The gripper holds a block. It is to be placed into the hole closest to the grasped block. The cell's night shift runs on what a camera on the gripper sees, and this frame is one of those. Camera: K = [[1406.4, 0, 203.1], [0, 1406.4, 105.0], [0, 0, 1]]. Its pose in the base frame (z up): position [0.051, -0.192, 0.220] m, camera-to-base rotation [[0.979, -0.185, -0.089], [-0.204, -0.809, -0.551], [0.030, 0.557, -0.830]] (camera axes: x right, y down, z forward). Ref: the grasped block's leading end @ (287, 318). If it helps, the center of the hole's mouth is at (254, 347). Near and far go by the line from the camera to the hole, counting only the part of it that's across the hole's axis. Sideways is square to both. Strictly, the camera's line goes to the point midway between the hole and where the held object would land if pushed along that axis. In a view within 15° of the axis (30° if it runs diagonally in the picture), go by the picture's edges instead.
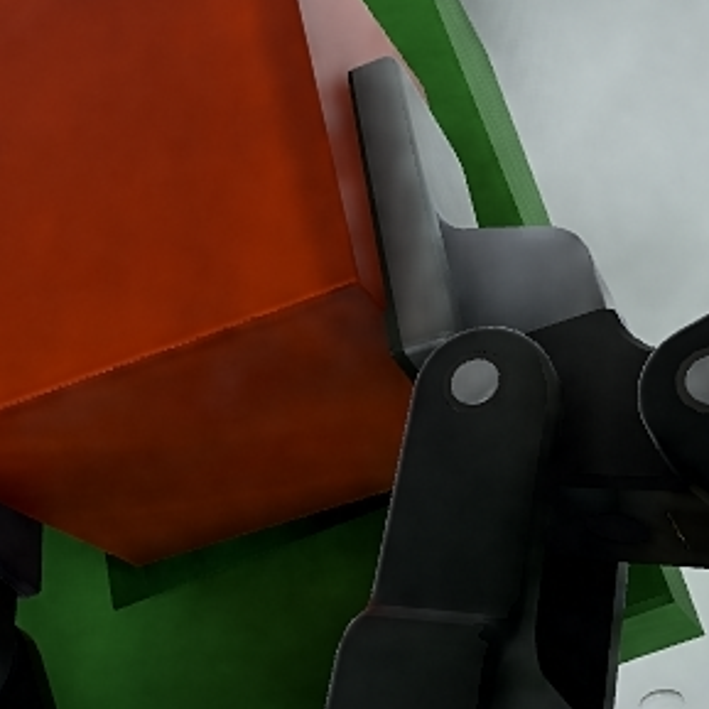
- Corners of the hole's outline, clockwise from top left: (63, 258), (381, 108), (502, 461), (113, 612)
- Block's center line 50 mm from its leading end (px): (83, 141)
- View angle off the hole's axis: 35 degrees
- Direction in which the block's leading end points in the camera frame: [0.46, 0.48, 0.75]
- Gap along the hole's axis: 5 mm
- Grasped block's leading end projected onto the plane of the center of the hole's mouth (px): (302, 332)
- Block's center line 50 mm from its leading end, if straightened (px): (82, 129)
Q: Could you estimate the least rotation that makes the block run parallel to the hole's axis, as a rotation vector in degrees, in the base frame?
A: [-2, 0, 0]
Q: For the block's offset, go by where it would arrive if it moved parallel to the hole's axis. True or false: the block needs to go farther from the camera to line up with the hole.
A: True
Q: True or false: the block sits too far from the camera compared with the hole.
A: False
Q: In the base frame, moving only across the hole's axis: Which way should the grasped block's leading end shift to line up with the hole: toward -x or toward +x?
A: -x
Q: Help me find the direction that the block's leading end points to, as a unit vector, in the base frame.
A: [0.30, -0.89, -0.34]
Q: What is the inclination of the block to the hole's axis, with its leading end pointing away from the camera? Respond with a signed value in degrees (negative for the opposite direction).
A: 1
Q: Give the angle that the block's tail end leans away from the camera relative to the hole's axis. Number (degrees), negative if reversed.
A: -1
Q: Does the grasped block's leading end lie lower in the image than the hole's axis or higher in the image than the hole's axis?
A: Higher
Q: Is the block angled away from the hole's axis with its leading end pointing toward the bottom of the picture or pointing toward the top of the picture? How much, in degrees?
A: Up, 1 degree
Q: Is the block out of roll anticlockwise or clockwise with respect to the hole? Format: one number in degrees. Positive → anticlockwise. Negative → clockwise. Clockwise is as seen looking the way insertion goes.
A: -4
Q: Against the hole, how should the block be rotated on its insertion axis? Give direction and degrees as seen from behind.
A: Anticlockwise 4°
